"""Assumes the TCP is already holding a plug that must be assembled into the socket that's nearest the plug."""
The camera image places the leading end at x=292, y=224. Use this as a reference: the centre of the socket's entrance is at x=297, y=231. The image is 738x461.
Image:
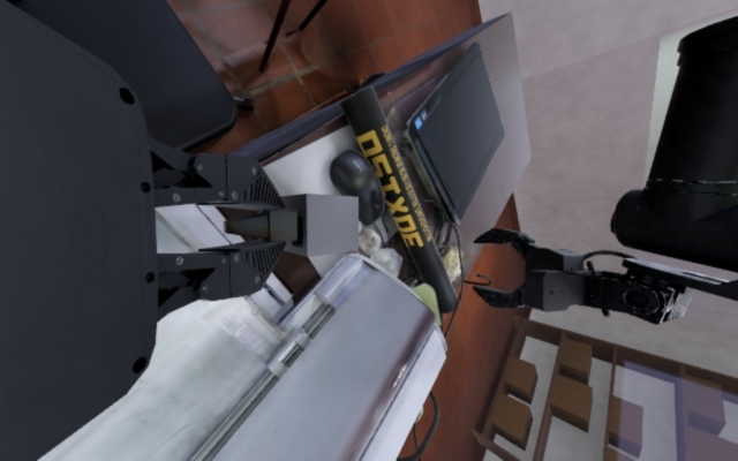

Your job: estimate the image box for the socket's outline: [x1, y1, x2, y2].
[291, 216, 303, 248]
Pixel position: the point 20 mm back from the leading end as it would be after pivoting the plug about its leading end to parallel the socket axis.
x=268, y=225
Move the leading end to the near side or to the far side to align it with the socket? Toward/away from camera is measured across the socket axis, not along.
far side
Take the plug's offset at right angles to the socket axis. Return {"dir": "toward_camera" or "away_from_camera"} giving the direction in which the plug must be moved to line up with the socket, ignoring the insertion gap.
{"dir": "away_from_camera"}
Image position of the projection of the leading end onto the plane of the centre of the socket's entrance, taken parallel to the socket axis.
x=298, y=224
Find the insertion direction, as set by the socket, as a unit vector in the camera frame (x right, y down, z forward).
[0.73, -0.04, 0.68]
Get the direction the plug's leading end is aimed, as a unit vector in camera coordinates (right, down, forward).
[0.78, -0.05, 0.63]
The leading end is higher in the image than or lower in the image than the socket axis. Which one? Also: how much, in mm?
6.1 mm higher
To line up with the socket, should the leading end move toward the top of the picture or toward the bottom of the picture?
down
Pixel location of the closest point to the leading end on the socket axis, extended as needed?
x=291, y=232
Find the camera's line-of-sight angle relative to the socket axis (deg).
64
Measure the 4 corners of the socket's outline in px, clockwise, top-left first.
x=291, y=216, x=302, y=216, x=303, y=248, x=292, y=245
